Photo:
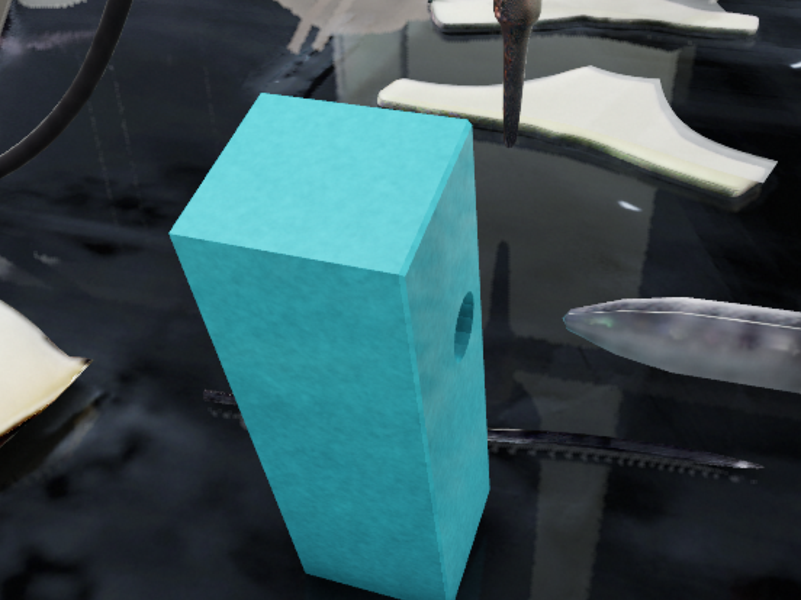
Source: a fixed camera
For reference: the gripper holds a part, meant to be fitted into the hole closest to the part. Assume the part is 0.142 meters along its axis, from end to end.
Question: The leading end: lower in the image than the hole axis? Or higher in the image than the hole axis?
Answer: Higher

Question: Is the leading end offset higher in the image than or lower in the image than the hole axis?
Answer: Higher

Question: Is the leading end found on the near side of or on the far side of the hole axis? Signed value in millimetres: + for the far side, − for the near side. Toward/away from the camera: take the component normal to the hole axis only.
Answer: 0
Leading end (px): x=562, y=318
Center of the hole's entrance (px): x=464, y=327
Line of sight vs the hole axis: 78°
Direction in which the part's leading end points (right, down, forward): [-0.95, -0.17, 0.27]
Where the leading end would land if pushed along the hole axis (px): x=468, y=301
